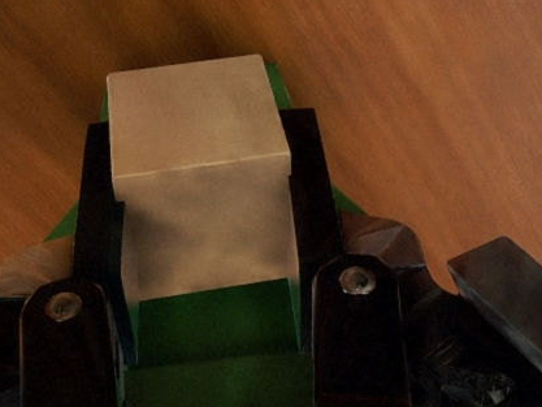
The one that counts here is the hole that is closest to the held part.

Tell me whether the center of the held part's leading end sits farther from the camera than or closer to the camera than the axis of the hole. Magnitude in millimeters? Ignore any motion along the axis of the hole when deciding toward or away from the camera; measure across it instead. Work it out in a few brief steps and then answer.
Leading end at [205, 231], hole at [206, 285]
Gap along the axis ≈ 10.4 mm
Pushed straight in, it lands at [209, 269]
Its miss has a component of 15.1 px farther from the camera
Scale that way ≈ 4.03 px/mm
Offset = 15.1 / 4.03 = 3.7 mm
So: Farther, 3.7 mm
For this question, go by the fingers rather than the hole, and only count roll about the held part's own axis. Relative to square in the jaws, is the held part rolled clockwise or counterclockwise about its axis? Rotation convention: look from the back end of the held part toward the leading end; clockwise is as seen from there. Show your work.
Across its leading end, its midline runs from [129, 242] to [279, 220]
Square in the fingers, that would run from [129, 238] to [280, 224]
So it's rolled about 5° counterclockwise
So: Counterclockwise
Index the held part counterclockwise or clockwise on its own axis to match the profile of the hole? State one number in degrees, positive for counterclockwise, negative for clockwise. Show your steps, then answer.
Across its leading end, its midline runs from [129, 242] to [279, 220]
Matched to the hole, that would run from [129, 239] to [280, 223]
So it's rolled about 4° counterclockwise
So: -4
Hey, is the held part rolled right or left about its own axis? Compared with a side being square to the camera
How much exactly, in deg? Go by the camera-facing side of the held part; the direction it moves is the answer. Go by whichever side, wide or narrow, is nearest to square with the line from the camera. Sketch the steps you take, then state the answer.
Across its leading end, its midline runs from [129, 242] to [279, 220]
Square to the camera, that would run from [129, 240] to [279, 222]
So it's rolled about 2° right
So: Right, 2°
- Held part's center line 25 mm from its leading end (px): [194, 125]
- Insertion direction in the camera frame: [0.05, 0.82, 0.58]
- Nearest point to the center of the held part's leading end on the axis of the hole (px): [201, 246]
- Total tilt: 1°
